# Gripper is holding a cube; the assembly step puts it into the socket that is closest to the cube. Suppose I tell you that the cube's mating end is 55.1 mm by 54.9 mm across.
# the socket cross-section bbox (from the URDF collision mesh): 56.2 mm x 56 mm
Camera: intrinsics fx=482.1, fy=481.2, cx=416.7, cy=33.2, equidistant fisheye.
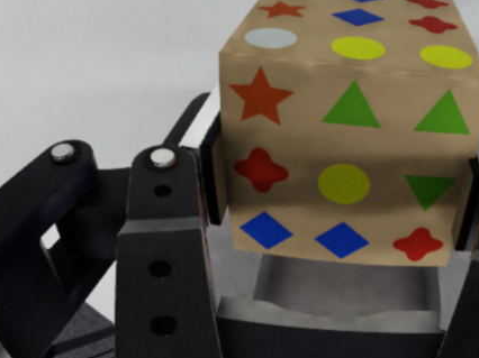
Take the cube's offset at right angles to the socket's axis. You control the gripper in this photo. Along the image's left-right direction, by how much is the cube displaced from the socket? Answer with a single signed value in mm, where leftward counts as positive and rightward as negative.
+2 mm

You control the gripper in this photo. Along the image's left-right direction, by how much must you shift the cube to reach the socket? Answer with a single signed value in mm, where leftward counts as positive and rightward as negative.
-2 mm

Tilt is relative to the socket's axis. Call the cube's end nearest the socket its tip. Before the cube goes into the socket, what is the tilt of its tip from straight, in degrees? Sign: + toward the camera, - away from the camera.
+5°
